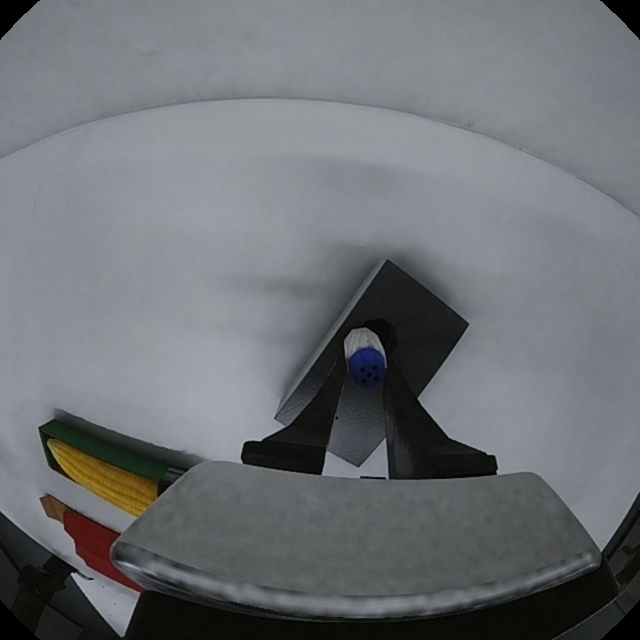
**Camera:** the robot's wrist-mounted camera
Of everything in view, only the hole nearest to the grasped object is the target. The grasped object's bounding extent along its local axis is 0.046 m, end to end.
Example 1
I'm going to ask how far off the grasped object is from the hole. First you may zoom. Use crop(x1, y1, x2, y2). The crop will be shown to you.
crop(300, 290, 420, 410)
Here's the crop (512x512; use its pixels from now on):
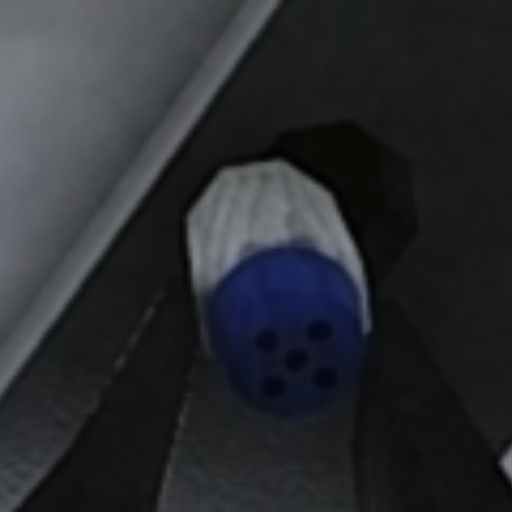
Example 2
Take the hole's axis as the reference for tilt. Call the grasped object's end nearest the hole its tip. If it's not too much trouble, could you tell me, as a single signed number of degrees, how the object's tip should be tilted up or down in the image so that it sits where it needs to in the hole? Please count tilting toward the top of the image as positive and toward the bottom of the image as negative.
-8°
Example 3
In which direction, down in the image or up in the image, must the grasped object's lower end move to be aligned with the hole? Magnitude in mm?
Up, 2 mm
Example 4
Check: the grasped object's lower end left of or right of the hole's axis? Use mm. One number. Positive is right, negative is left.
-11
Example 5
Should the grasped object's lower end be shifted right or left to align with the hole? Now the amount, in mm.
Right, 11 mm
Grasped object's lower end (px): (261, 229)
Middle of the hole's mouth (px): (329, 212)
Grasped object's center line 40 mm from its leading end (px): (290, 338)
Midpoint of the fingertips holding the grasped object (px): (277, 308)
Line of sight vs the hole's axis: 15°
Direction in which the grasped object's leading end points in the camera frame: [0.04, -0.26, 0.96]
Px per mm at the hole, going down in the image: 6.3
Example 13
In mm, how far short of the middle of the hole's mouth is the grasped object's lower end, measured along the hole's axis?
Hard to tell at this size: roughly 0 to 19 mm. A closer look would settle it.
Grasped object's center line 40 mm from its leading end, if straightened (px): (302, 293)
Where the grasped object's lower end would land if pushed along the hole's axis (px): (260, 227)
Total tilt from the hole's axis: 9°
